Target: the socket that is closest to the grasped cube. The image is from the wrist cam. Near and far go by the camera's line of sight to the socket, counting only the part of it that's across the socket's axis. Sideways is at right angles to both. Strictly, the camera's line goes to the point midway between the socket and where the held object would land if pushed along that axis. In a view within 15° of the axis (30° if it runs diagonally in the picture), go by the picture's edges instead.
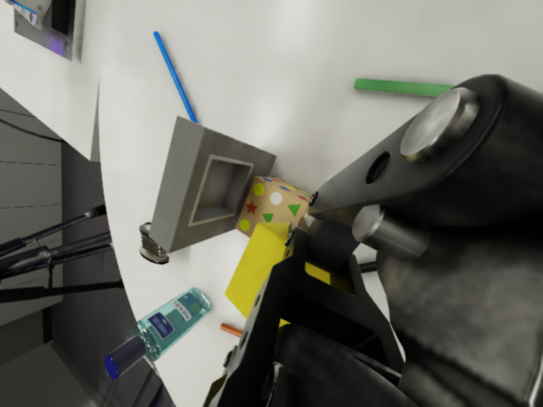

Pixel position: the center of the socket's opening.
(224, 191)
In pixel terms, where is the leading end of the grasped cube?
(263, 253)
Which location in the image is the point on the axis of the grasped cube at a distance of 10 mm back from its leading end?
(274, 261)
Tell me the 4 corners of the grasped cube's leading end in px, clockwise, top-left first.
(257, 221), (292, 222), (266, 274), (222, 294)
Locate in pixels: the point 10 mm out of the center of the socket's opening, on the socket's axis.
(233, 196)
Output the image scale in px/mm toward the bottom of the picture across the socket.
1.2
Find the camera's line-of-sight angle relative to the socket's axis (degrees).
56°
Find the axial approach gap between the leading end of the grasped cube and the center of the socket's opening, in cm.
5.61 cm
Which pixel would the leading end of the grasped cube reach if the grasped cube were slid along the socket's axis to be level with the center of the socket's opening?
(206, 214)
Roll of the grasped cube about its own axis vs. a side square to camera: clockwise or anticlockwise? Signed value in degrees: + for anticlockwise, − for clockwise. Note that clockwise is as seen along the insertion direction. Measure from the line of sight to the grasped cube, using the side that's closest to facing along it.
25
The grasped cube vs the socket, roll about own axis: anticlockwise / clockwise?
clockwise
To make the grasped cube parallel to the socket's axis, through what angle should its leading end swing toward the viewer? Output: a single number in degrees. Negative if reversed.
10
